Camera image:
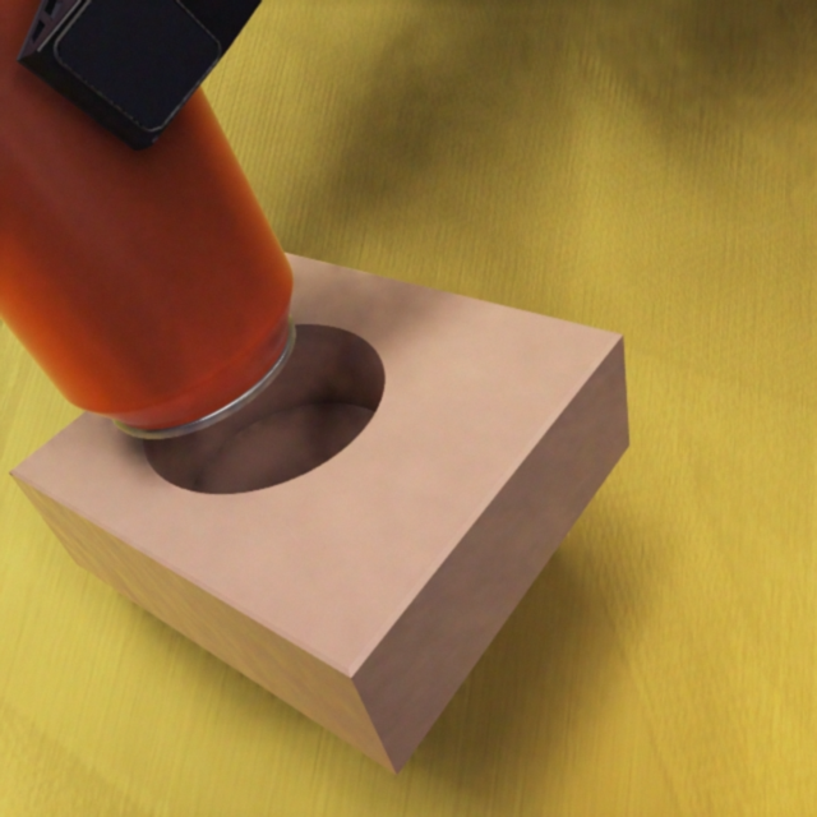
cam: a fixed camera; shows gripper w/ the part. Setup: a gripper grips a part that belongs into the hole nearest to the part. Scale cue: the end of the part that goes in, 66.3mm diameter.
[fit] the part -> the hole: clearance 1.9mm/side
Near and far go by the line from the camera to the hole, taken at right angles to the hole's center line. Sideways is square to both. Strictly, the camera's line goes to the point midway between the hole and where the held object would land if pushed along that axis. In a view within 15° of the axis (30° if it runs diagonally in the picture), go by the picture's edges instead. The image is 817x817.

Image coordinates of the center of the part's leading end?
(203, 366)
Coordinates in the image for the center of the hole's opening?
(263, 400)
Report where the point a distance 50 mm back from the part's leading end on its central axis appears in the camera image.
(102, 207)
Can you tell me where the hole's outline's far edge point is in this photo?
(233, 339)
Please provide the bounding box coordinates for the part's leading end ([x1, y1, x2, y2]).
[111, 303, 296, 440]
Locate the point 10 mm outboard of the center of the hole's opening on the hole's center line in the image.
(251, 373)
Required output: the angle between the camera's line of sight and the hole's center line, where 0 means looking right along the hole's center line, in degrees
53.4°
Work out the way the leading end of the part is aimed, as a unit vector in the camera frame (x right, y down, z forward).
[0.32, 0.71, 0.63]
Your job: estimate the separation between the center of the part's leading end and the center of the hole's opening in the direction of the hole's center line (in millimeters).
15.9 mm
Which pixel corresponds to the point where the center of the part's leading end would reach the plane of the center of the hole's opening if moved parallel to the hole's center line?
(223, 410)
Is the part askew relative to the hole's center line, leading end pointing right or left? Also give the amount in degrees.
right, 6.2°
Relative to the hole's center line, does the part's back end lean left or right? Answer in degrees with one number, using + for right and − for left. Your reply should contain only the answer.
-6.2
